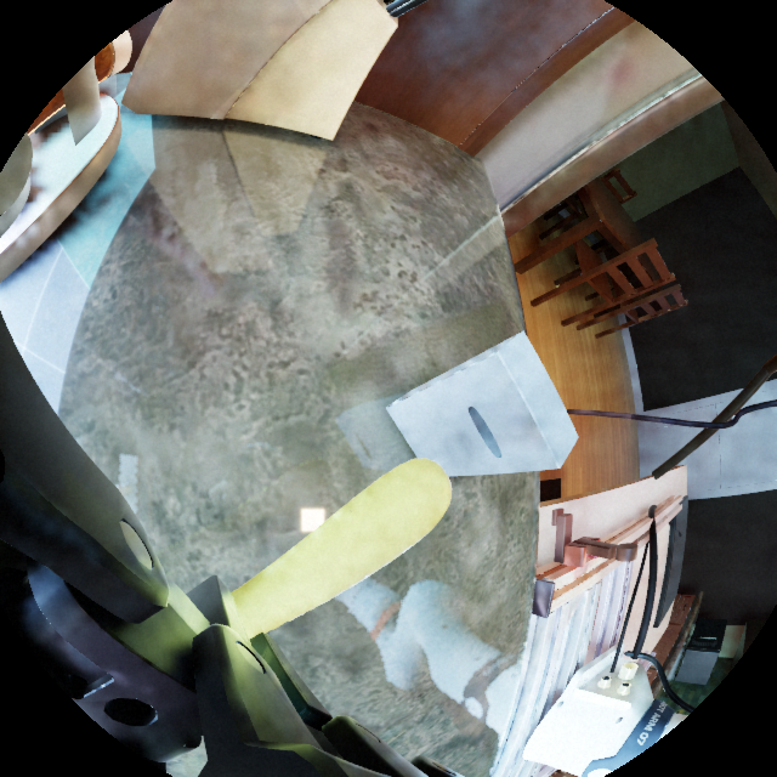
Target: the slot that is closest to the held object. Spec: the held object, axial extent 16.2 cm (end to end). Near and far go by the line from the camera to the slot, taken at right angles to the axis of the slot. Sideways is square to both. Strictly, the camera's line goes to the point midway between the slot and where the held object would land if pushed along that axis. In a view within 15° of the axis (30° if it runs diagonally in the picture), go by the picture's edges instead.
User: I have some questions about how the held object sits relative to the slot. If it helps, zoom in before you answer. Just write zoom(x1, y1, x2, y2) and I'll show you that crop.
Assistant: zoom(160, 260, 560, 660)
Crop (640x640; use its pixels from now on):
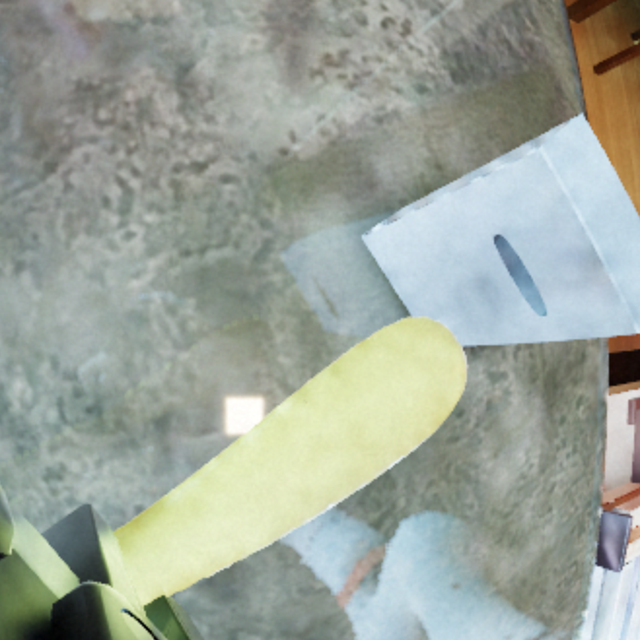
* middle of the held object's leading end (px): (456, 339)
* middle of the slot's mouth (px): (521, 276)
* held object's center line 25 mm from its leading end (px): (361, 421)
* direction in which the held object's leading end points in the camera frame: [0.73, -0.44, 0.53]
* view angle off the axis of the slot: 51°
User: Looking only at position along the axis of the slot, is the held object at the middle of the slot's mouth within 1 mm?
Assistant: no
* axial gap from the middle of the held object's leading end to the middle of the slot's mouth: 26.0 mm
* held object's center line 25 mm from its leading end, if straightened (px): (360, 423)
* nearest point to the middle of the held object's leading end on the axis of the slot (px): (447, 346)
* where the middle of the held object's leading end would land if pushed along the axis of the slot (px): (530, 267)
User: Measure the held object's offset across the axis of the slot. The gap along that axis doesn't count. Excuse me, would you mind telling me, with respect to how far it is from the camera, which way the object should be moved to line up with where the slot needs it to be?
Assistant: Farther from the camera
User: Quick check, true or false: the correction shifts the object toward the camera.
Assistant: False
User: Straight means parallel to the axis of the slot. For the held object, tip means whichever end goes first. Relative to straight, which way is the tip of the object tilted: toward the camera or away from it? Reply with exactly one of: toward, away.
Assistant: away
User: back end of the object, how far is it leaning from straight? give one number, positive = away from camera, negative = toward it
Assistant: -3°
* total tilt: 3°
